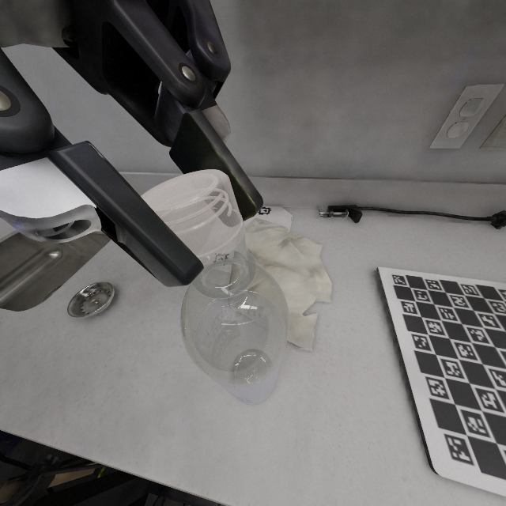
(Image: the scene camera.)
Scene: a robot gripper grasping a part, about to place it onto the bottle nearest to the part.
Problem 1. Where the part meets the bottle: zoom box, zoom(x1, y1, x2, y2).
zoom(70, 150, 270, 350)
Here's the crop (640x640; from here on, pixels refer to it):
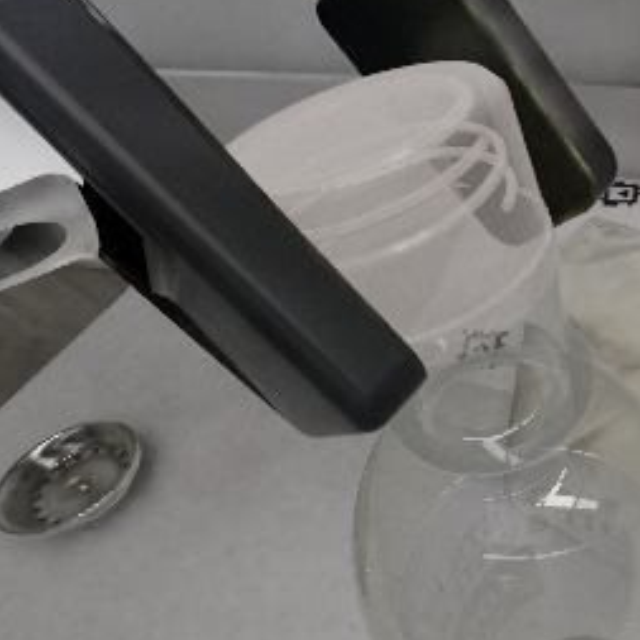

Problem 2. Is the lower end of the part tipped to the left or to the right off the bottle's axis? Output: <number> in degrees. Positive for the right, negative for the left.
8

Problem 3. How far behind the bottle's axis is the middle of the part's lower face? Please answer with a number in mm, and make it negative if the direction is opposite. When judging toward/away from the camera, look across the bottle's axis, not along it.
-1

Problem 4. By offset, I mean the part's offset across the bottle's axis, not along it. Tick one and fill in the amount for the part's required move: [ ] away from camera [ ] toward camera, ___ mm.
Away from camera, 1 mm

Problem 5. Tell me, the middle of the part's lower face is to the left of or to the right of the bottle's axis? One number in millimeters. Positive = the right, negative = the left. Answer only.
-4

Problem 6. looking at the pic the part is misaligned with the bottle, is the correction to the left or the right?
to the right

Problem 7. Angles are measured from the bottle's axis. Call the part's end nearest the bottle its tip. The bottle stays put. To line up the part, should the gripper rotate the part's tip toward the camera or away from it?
Rotate the tip 7° away from the camera.

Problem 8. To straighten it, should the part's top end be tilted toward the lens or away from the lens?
Toward the lens, 7 degrees.
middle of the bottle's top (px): (488, 370)
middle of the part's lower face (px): (431, 278)
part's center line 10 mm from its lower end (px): (394, 205)
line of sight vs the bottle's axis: 41 degrees
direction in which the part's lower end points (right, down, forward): [0.22, 0.72, 0.66]
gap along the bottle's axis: 20 mm
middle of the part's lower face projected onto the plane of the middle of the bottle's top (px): (465, 383)
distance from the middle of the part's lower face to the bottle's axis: 4 mm
